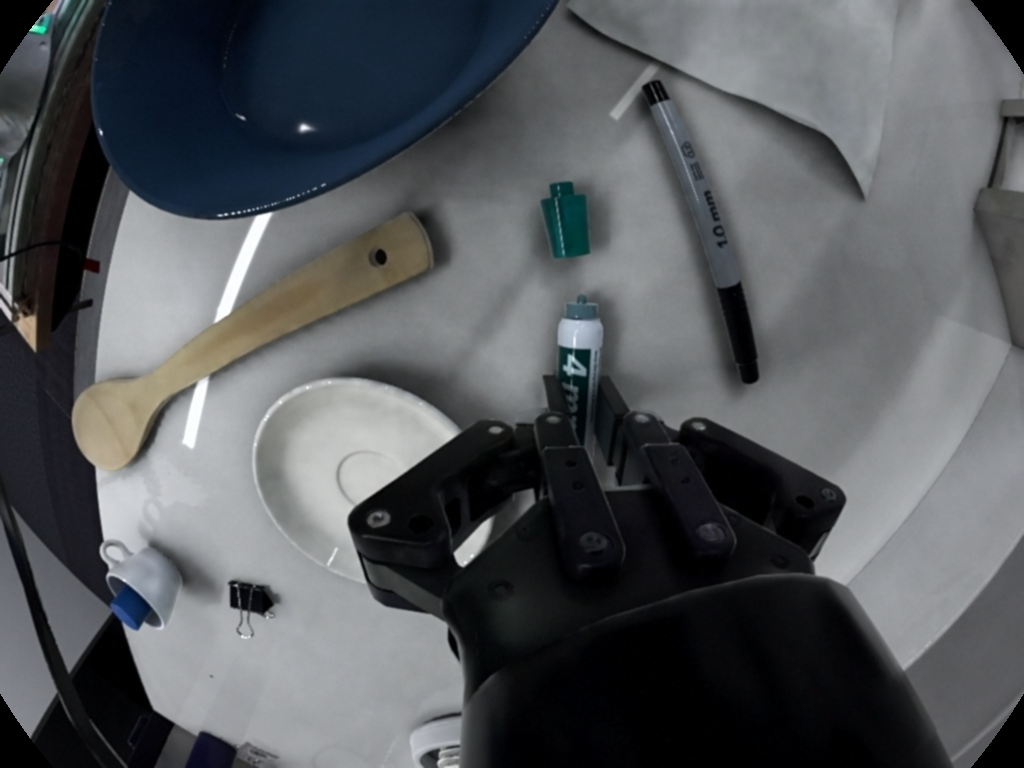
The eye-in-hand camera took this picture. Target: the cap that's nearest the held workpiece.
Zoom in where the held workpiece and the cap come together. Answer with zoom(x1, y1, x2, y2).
zoom(460, 200, 680, 420)
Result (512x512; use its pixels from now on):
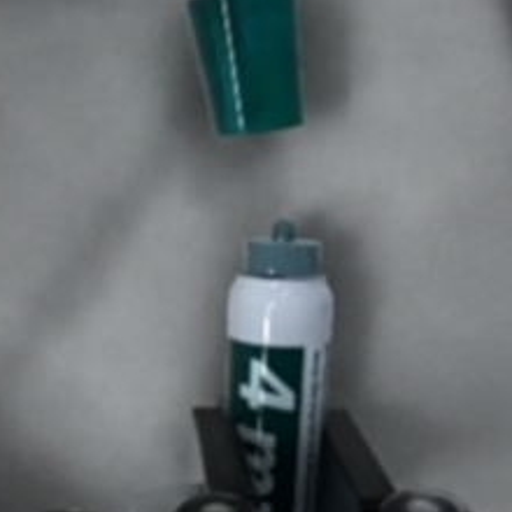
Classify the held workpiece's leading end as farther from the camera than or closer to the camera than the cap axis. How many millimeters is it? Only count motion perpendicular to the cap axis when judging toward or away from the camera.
Unclear from this view: somewhere between 3 mm closer and 16 mm farther. A closer look or another angle would help.
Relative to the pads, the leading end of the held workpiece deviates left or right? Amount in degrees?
0°
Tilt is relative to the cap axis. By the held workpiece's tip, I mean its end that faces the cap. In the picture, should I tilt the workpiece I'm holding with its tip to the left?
Yes
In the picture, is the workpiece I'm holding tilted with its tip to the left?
No
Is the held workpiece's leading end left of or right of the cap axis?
right
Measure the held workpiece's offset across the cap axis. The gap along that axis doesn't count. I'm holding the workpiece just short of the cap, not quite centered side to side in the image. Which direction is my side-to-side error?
Rightward.
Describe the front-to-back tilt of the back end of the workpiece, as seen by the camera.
Leaning toward the camera
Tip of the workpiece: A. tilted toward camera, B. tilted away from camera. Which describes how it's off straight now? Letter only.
B
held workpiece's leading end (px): (283, 218)
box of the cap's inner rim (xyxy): [220, 123, 300, 135]
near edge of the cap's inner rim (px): (260, 132)
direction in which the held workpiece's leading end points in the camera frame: [0.01, -0.96, -0.28]
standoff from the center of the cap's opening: 15 mm
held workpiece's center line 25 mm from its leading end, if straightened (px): (300, 360)
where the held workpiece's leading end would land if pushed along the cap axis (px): (271, 127)
